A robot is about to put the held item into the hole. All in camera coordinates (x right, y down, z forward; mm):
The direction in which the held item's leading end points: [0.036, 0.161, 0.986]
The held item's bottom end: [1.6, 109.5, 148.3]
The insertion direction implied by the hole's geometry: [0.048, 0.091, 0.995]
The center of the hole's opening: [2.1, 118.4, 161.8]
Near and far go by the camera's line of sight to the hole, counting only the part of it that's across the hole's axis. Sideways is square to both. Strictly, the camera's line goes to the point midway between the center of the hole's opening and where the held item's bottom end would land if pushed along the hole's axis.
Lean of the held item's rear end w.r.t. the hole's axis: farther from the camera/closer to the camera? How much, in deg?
4° closer

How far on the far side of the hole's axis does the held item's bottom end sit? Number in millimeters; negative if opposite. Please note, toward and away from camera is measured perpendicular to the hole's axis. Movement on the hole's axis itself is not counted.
-8

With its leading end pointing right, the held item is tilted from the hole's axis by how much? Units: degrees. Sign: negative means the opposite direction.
0
